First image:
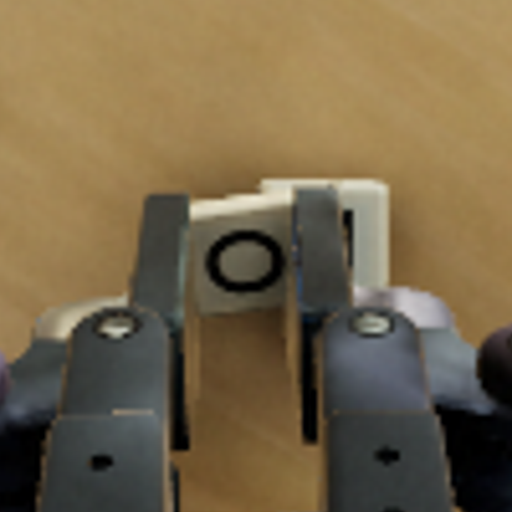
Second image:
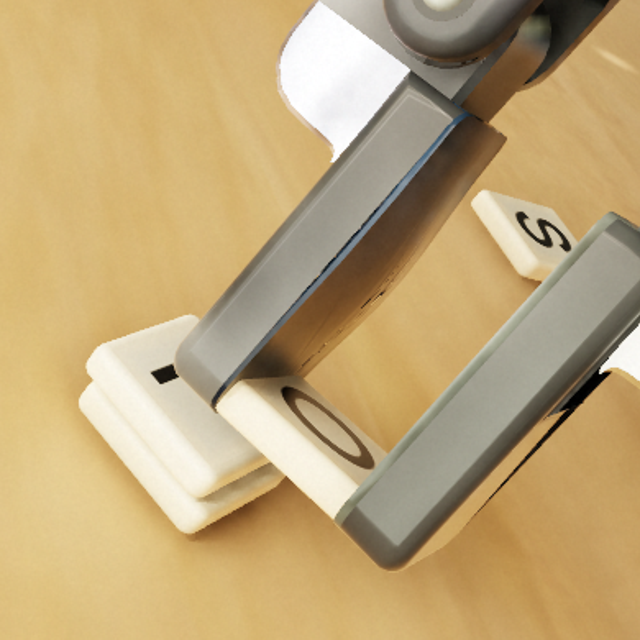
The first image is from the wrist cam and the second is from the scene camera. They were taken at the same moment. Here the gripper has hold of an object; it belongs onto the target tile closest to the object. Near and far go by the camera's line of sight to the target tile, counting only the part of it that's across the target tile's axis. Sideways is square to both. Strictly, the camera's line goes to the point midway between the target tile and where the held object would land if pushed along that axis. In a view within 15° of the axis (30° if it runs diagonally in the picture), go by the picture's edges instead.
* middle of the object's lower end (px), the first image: [244, 249]
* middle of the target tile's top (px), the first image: [326, 245]
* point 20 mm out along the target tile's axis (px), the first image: [324, 276]
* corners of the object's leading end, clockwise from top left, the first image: [173, 203], [297, 185], [313, 292], [195, 308]
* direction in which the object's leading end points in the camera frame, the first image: [0.02, -0.53, 0.85]
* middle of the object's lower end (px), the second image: [302, 456]
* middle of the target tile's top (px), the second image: [204, 388]
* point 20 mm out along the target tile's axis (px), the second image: [310, 260]
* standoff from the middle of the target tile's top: 0.0038 m
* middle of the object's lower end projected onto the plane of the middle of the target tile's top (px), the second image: [281, 478]
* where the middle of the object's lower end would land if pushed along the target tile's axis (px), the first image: [246, 243]
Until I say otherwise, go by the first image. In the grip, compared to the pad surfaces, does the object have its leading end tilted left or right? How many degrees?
Unclear from this view: probably between 23° left and 21° right. I'd look again from closer, or from another side.
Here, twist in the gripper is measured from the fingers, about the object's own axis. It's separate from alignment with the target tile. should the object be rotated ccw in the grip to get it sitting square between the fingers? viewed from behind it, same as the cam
no
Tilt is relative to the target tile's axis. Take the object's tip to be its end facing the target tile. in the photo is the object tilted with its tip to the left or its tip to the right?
left
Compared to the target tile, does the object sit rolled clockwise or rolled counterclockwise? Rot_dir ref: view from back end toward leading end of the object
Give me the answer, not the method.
counterclockwise
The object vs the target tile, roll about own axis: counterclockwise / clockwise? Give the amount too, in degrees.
counterclockwise, 7°
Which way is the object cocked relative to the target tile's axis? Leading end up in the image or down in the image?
up
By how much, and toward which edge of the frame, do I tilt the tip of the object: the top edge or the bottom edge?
16° toward the bottom edge
